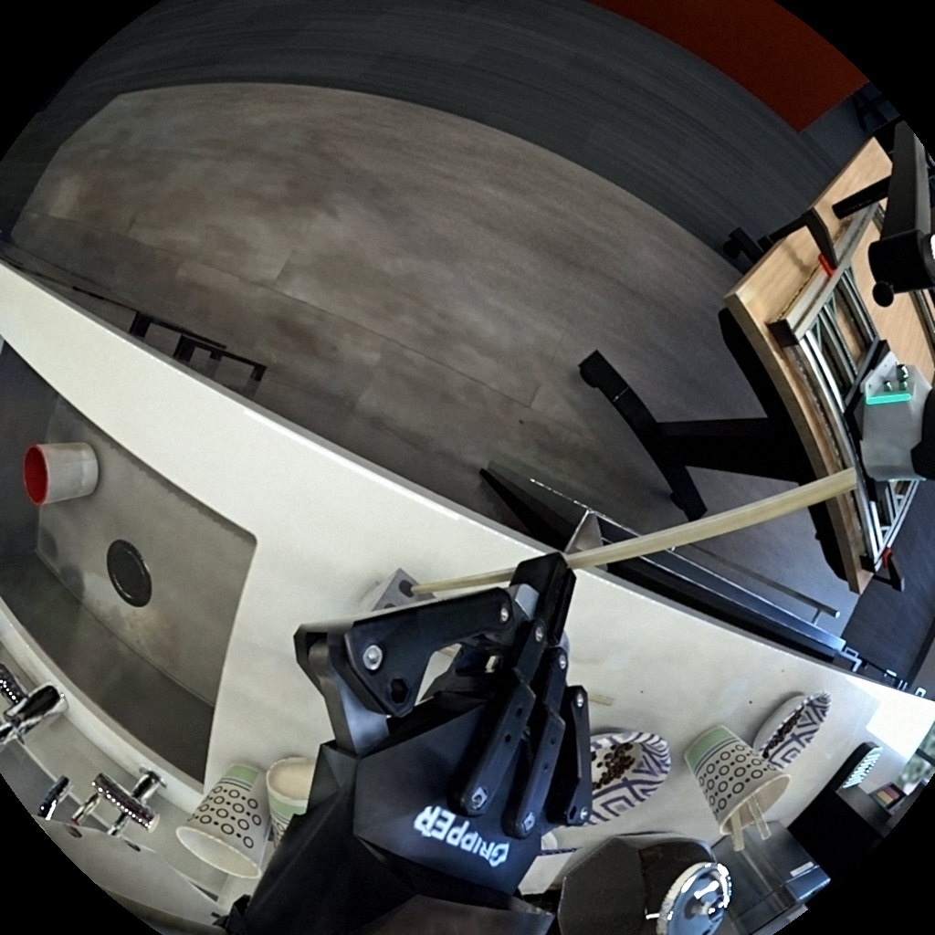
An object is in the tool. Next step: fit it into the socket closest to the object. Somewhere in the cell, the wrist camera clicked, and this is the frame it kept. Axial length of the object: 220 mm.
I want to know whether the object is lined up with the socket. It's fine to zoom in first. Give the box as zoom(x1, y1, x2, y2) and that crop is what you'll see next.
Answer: zoom(370, 540, 470, 640)
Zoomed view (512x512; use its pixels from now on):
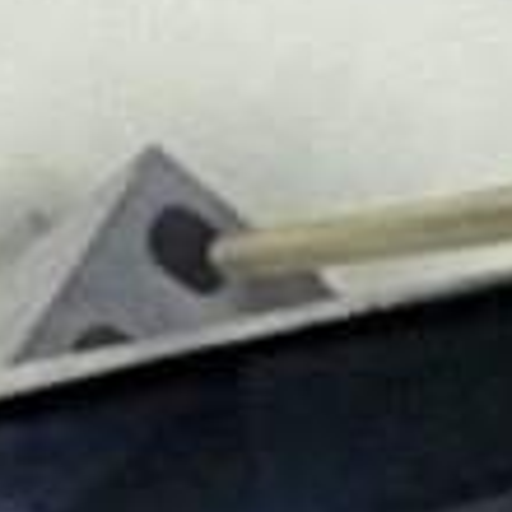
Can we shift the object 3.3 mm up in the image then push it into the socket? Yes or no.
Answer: No. Tilt the object's tail end 18.2° up in the image and 7.0° farther from the camera, pivoting on its leading end. Then make that move, and guide it straight in.
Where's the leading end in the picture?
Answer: [226, 257]
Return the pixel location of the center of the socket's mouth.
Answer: [191, 249]
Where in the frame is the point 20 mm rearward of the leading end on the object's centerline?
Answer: [342, 241]
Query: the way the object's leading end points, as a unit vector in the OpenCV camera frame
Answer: [-0.72, 0.31, 0.62]
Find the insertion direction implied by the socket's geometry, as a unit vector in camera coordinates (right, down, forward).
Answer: [-0.61, 0.61, 0.50]
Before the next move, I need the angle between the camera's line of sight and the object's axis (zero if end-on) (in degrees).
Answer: 39.1
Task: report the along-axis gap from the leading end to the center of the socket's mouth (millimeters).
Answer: 2.4
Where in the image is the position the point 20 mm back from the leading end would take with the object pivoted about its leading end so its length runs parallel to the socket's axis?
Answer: [323, 182]
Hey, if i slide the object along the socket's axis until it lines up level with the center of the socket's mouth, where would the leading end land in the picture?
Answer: [216, 265]
